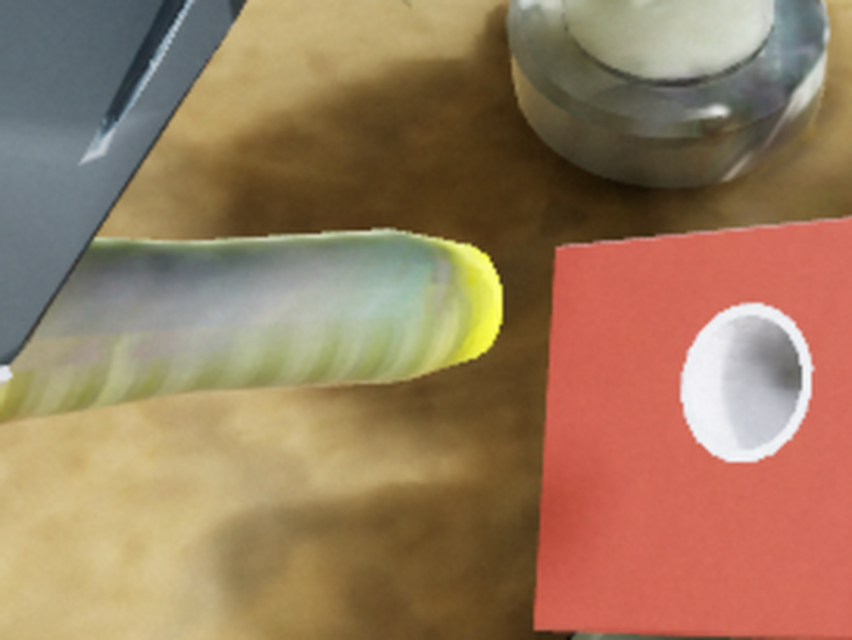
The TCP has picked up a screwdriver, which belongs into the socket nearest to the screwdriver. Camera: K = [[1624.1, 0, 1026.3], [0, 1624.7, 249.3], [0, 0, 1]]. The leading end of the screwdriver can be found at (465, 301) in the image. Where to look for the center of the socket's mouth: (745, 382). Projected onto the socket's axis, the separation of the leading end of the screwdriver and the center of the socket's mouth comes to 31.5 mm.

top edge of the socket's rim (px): (757, 314)
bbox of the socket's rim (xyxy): [690, 315, 802, 450]
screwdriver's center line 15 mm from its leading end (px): (264, 313)
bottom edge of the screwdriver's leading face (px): (463, 362)
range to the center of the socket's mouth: 14.4 cm
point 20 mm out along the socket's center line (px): (588, 358)
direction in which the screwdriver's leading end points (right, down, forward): [0.56, -0.02, 0.83]
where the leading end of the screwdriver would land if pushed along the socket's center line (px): (733, 350)
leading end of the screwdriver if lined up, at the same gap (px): (477, 341)
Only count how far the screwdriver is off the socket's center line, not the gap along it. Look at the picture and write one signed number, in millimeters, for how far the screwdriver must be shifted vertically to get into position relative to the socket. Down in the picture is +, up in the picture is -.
+3 mm
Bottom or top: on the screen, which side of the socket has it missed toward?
top
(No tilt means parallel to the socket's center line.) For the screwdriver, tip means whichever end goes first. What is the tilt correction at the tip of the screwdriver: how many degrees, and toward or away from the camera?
6° away from the camera
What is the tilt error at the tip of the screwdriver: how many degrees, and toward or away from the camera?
6° toward the camera
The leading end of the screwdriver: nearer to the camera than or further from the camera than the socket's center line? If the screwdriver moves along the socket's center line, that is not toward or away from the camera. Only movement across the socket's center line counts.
further
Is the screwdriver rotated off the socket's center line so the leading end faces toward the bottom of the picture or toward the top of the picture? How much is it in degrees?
11 degrees up
